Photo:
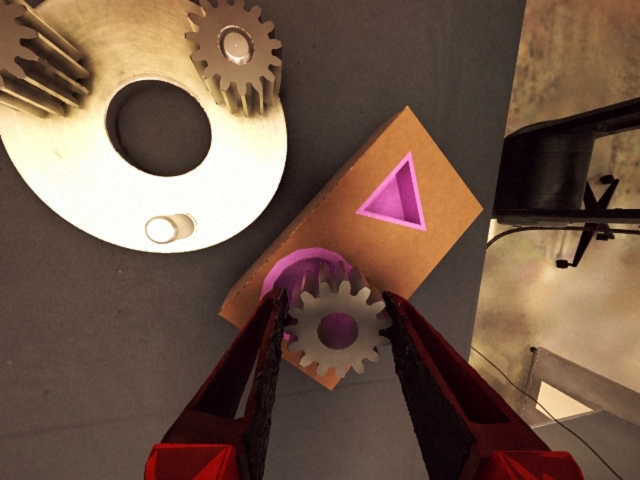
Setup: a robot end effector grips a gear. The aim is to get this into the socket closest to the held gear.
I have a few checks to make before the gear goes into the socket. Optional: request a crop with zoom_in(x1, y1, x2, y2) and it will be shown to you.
zoom_in(240, 180, 410, 350)
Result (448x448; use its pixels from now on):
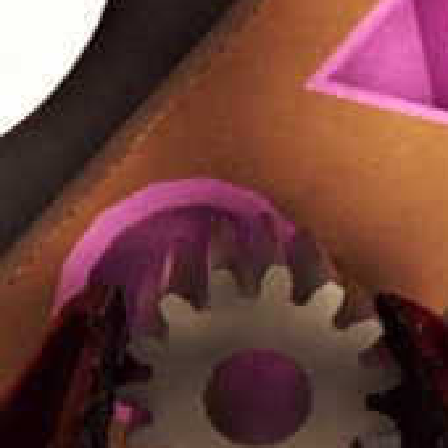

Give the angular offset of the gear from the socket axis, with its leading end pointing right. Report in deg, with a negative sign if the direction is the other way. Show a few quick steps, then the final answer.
Leading end at [248, 318]
20 mm back along its center line: [255, 378]
If it were straight, that would be at [286, 370]
The difference has a component of 30.2 px left
At about 6.15 px/mm, that's 30.2 / 6.15 = 4.9 mm
Its tail end leans asin(4.9 / 20) = 14° that way, so its leading end points right
=> 14

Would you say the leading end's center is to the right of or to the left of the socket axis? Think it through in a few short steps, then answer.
Leading end at [248, 318], socket at [190, 308]
Gap along the axis ≈ 16.4 mm
Pushed straight in, it lands at [225, 288]
Its miss has a component of 35.1 px right
Scale that way ≈ 4.52 px/mm
Offset = 35.1 / 4.52 = 7.8 mm
=> Right

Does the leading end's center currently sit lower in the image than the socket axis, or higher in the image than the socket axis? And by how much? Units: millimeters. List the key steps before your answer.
Leading end at [248, 318], socket at [190, 308]
Gap along the axis ≈ 16.4 mm
Pushed straight in, it lands at [225, 288]
Its miss has a component of 16.8 px toward the top of the picture
Scale that way ≈ 4.43 px/mm
Offset = 16.8 / 4.43 = 3.8 mm
=> Higher, 3.8 mm

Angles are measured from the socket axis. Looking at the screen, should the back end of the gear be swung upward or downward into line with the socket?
upward
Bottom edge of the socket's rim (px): [190, 408]
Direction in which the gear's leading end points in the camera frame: [0.01, -0.18, 0.98]
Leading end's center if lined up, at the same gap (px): [208, 342]
